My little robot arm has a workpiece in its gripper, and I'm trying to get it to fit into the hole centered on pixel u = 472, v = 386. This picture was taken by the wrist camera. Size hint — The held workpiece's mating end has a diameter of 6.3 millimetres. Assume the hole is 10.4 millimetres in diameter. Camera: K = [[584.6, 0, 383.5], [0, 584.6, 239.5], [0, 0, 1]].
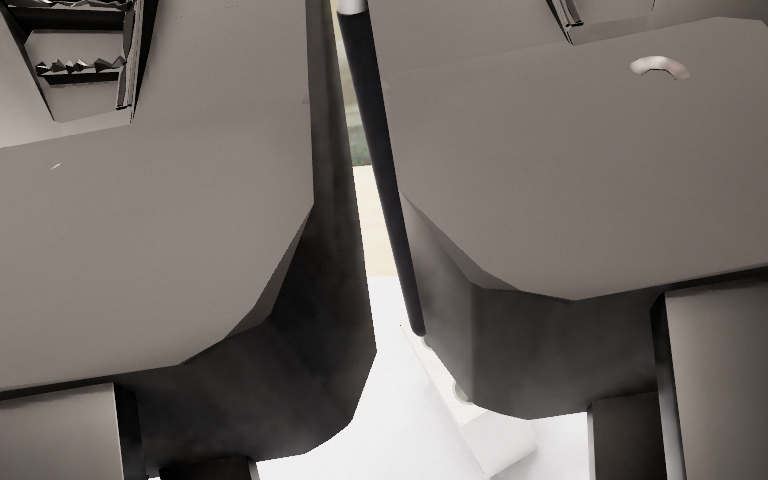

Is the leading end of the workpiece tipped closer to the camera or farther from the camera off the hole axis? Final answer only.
Farther
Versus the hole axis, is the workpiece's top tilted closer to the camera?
Yes
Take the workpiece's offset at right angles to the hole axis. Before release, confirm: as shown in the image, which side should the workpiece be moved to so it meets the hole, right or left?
Right
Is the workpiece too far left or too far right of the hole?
left
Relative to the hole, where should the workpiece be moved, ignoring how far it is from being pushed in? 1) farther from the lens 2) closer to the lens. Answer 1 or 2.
2
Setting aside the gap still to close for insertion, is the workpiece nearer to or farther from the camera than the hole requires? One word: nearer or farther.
farther
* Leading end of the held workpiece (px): (422, 333)
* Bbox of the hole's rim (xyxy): [454, 370, 489, 402]
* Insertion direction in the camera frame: [0.32, 0.67, 0.67]
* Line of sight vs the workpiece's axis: 36°
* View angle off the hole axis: 32°
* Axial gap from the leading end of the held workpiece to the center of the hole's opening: 14 mm
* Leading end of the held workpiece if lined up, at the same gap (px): (461, 361)
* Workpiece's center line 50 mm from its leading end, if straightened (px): (363, 215)
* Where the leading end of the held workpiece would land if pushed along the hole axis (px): (434, 357)
